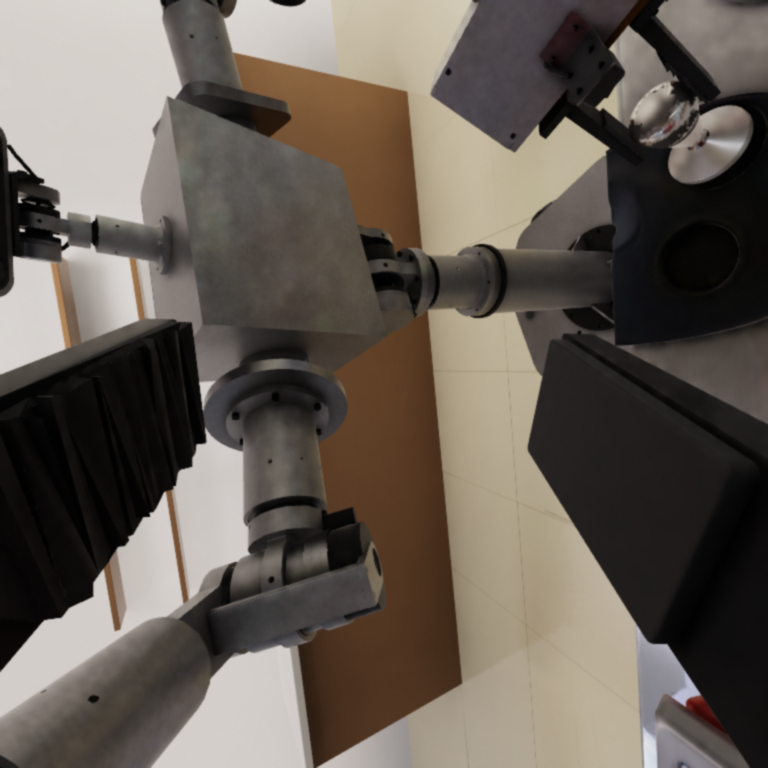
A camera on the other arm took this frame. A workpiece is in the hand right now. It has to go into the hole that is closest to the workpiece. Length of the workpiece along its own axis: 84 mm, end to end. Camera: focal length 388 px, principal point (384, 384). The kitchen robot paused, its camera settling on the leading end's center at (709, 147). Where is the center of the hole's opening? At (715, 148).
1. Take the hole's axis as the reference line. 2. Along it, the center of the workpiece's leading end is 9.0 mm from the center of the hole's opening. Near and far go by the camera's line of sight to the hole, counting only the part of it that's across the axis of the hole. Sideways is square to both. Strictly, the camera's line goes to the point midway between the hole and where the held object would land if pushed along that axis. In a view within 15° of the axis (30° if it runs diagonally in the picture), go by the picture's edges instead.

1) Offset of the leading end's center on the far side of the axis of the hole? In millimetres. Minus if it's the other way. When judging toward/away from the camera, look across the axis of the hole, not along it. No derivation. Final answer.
0.0
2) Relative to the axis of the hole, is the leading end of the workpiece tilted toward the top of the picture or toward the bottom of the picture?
Down
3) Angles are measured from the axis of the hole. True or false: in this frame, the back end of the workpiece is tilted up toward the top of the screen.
True
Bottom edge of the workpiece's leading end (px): (683, 183)
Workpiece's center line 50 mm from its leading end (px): (676, 126)
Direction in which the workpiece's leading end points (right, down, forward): [0.89, 0.06, 0.45]
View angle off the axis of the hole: 28 deg
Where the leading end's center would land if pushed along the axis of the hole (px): (714, 148)
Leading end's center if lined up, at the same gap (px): (709, 147)
